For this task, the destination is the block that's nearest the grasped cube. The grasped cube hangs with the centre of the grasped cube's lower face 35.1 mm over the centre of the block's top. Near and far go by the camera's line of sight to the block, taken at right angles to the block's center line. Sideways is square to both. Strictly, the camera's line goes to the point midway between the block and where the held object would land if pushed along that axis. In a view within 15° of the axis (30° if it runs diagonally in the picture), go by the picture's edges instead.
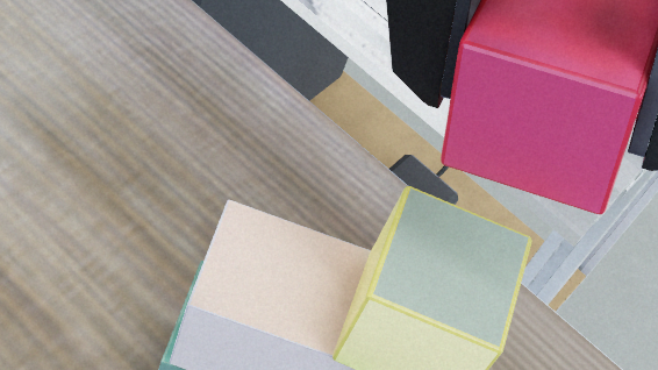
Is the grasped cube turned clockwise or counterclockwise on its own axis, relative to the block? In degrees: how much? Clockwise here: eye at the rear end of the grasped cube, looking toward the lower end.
Clockwise, 5°
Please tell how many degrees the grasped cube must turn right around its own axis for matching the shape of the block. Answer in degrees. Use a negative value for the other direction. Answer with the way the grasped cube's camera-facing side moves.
5
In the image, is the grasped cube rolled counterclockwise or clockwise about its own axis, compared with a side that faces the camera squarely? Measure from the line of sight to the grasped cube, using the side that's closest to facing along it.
Clockwise
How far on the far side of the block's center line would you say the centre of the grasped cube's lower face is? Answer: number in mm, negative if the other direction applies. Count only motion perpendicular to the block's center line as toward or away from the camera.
9.7
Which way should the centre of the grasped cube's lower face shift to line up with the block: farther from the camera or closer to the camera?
Closer
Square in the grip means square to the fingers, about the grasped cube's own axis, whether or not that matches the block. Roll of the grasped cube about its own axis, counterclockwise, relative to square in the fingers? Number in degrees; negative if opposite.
0
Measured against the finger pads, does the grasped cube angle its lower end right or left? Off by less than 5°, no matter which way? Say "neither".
neither
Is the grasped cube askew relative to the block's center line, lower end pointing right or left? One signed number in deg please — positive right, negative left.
13
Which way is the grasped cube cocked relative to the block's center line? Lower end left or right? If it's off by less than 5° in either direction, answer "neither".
Right
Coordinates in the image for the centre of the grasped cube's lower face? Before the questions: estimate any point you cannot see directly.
[540, 138]
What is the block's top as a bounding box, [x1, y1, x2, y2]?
[365, 181, 535, 353]
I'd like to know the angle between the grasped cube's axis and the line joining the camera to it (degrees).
45°
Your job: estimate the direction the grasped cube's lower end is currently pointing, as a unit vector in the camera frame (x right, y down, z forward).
[-0.05, 0.67, 0.74]
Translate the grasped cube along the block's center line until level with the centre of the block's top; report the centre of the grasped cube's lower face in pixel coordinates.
[477, 235]
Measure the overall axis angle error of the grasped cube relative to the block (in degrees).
13°
